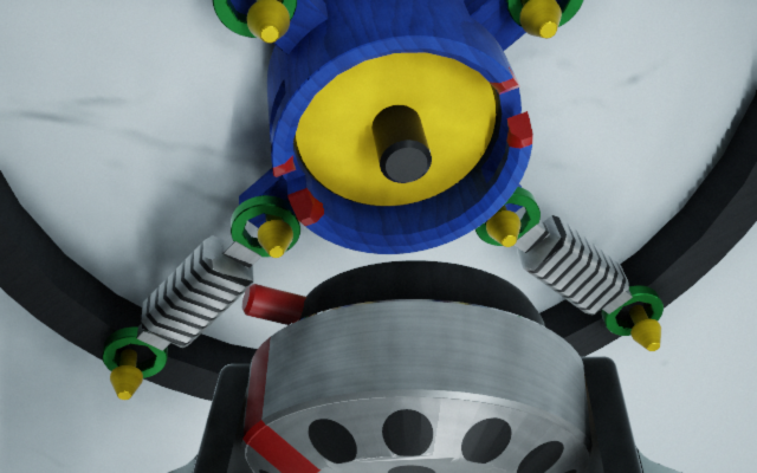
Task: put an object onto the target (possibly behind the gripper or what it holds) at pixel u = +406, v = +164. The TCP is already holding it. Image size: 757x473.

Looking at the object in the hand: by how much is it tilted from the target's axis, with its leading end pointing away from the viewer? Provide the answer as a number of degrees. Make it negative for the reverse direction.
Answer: -14

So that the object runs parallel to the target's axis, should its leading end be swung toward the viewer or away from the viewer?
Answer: Away

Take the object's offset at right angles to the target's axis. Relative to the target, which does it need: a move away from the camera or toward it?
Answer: toward

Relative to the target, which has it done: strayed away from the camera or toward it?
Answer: away

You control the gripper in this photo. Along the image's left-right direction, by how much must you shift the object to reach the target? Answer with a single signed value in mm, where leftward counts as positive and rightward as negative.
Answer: -5.6 mm

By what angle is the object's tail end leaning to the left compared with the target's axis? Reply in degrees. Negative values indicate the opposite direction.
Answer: 12
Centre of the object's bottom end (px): (416, 321)
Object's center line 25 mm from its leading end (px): (415, 442)
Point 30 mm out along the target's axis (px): (428, 251)
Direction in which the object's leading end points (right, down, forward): [0.03, -0.83, 0.55]
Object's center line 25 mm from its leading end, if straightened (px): (438, 422)
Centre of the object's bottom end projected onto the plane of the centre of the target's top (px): (388, 197)
